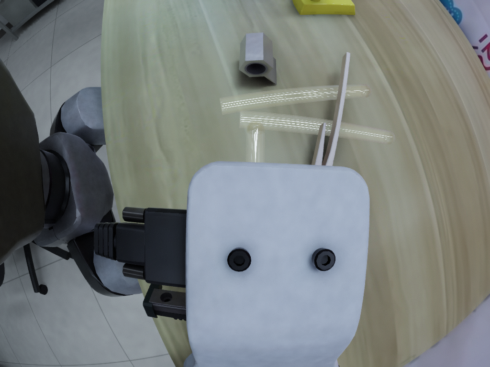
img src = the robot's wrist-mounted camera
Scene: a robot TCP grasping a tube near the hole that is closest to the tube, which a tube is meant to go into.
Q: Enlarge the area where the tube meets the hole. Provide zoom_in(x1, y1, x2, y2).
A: zoom_in(170, 20, 340, 190)
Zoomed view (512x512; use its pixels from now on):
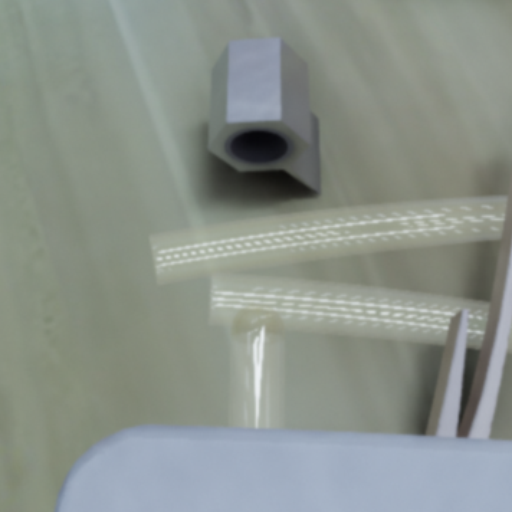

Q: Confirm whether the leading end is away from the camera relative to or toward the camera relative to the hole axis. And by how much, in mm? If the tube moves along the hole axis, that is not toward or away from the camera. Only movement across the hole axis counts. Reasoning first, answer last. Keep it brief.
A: Leading end at (258, 305), hole at (259, 147)
Gap along the axis ≈ 48.3 mm
Pushed straight in, it lands at (260, 151)
Its miss has a component of 4.3 px away from the camera
Scale that way ≈ 1.97 px/mm
Offset = 4.3 / 1.97 = 2.2 mm
So: away, 2.2 mm

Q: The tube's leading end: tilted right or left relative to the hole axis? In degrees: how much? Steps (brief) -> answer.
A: Leading end at (258, 305)
30 mm back along its center line: (256, 419)
If it were straight, that would be at (256, 418)
The difference has a component of 0.3 px right
At about 4.03 px/mm, that's 0.3 / 4.03 = 0.1 mm
Its rear end leans asin(0.1 / 30) = 0° that way
So: 0°

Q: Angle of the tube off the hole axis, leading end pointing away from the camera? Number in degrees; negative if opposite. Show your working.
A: Leading end at (258, 305)
30 mm back along its center line: (256, 419)
If it were straight, that would be at (256, 418)
The difference has a component of 2.1 px away from the camera
At about 0.92 px/mm, that's 2.1 / 0.92 = 2.3 mm
Its rear end leans asin(2.3 / 30) = 4° that way, so its leading end points toward the camera
So: -4
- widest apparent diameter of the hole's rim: 58 px
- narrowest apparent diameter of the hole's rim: 32 px
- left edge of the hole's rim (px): (230, 146)
